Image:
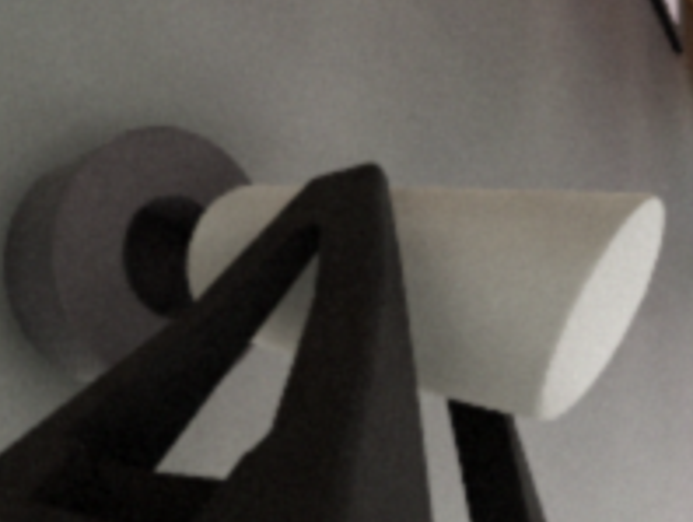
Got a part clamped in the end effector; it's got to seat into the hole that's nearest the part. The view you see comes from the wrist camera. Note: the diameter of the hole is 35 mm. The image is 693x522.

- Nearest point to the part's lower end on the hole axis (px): (280, 239)
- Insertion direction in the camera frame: [-0.71, 0.11, 0.70]
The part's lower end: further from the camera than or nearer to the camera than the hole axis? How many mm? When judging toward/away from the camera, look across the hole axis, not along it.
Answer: 10.1 mm nearer
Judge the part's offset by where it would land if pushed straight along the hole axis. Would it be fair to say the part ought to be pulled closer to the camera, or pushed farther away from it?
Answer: pushed
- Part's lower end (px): (249, 262)
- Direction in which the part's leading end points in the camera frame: [-0.67, -0.06, 0.74]
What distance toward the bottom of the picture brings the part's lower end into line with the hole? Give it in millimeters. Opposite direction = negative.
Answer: -3.9
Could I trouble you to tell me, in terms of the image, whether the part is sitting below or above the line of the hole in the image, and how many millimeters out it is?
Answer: Below, 3.9 mm
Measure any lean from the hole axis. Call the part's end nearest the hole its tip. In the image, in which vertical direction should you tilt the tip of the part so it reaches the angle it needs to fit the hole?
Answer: Down
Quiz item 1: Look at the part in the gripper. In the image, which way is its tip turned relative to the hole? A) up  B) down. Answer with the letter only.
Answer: A
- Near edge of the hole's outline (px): (123, 264)
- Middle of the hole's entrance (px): (177, 256)
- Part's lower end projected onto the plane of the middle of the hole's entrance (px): (149, 275)
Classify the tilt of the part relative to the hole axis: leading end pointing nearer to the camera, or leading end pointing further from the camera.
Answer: Further
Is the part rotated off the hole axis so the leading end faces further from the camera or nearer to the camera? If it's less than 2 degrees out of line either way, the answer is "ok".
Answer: Further
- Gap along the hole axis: 42.8 mm
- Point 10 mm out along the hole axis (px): (198, 253)
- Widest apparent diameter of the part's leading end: 153 px
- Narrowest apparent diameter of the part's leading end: 121 px
